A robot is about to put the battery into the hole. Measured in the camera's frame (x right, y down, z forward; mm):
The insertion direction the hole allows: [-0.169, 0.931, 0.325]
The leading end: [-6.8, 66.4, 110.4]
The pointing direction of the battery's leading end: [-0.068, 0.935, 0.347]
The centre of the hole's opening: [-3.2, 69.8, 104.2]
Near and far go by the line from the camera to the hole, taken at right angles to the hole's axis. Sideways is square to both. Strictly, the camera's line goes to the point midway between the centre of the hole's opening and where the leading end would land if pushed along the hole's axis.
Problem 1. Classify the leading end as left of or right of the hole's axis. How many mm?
left, 4.8 mm

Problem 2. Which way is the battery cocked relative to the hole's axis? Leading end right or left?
right

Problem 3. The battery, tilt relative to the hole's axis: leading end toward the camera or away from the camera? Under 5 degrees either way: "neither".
neither

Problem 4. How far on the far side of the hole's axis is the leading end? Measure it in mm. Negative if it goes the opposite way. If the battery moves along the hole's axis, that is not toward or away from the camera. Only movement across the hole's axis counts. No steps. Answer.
+6.4
